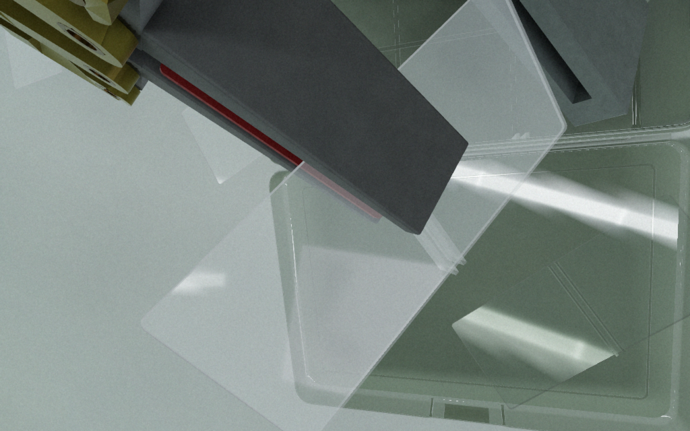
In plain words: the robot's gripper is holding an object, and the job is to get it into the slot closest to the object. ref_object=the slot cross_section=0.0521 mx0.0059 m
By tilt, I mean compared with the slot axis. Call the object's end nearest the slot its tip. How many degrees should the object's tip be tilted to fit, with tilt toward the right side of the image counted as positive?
-19°
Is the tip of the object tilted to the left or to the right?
The tip is tilted to the right.
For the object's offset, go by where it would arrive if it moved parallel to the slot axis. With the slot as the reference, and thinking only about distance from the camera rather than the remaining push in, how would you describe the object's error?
Closer to the camera than the target
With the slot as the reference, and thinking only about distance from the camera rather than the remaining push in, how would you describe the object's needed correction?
Further from the camera
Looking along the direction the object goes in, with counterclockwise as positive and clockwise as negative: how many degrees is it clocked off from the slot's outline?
-3°
